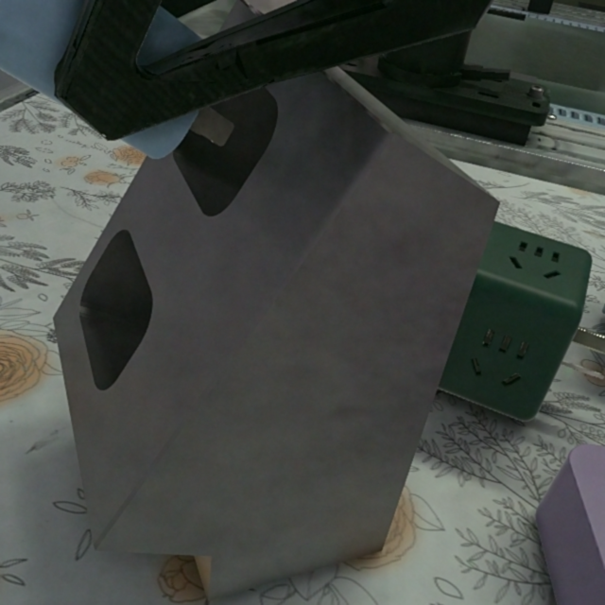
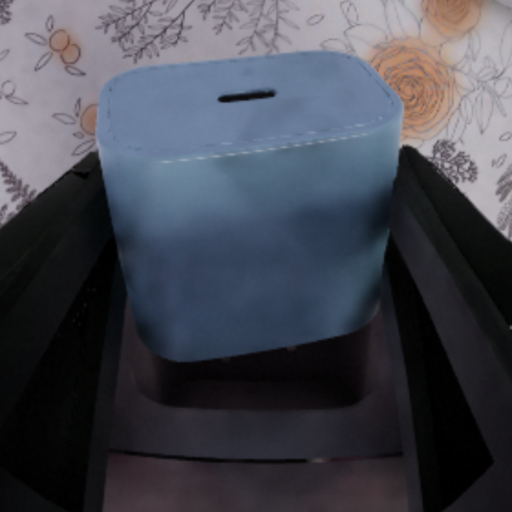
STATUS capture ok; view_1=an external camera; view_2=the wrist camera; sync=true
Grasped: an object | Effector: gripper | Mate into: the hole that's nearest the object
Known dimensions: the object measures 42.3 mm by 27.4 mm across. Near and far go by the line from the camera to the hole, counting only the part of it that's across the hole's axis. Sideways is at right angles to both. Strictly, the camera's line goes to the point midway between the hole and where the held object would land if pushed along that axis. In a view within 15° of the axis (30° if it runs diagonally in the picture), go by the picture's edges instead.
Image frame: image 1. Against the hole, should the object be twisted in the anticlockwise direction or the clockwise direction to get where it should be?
clockwise
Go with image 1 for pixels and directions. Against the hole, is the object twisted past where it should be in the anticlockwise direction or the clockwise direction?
anticlockwise
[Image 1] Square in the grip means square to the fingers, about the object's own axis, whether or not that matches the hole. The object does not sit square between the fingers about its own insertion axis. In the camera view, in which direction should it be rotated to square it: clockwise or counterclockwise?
Clockwise
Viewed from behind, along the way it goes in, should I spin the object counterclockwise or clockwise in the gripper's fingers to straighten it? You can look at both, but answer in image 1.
clockwise
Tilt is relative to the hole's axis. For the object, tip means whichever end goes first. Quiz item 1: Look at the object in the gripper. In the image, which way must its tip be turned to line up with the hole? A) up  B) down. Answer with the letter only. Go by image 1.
A
